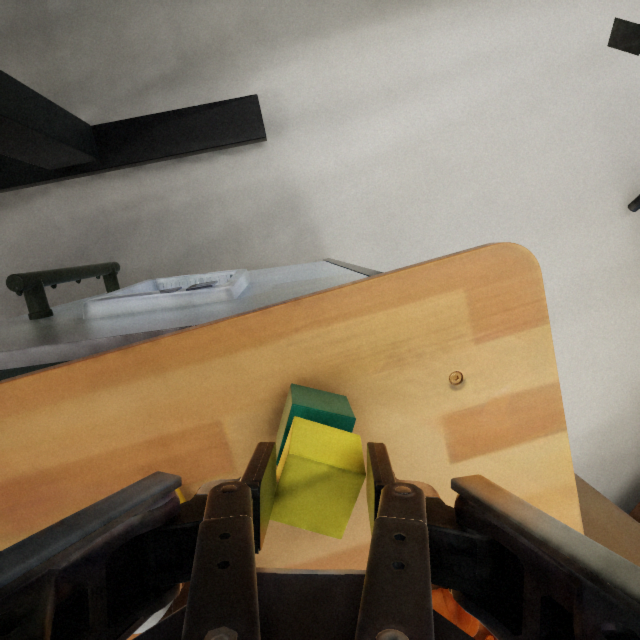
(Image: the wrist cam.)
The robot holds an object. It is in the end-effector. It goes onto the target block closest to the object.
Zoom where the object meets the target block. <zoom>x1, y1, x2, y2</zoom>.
<zoom>210, 360, 390, 540</zoom>
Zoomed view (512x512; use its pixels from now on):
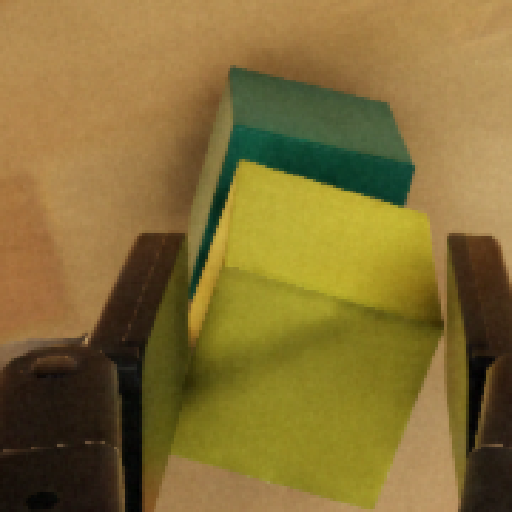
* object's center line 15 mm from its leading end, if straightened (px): (314, 320)
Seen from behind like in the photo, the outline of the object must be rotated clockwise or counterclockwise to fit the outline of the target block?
counterclockwise
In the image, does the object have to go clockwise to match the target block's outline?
No.
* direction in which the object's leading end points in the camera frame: [0.02, -0.24, 0.97]
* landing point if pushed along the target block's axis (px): (302, 252)
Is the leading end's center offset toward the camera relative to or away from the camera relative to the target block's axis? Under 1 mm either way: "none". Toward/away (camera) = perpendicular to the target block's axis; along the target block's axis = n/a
away
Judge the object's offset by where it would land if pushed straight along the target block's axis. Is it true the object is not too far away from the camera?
No
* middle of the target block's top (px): (301, 233)
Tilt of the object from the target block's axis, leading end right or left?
right
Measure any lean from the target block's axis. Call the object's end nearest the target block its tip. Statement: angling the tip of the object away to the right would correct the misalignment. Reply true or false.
false
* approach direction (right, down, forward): [-0.09, -0.17, 0.98]
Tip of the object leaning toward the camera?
Yes
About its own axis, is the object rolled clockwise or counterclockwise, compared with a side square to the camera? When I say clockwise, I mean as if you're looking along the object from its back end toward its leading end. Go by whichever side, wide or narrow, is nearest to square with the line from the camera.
clockwise
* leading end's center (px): (305, 269)
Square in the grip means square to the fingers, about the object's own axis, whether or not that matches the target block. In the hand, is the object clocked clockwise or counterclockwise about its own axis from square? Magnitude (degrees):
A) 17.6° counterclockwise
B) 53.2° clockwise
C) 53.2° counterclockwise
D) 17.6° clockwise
D
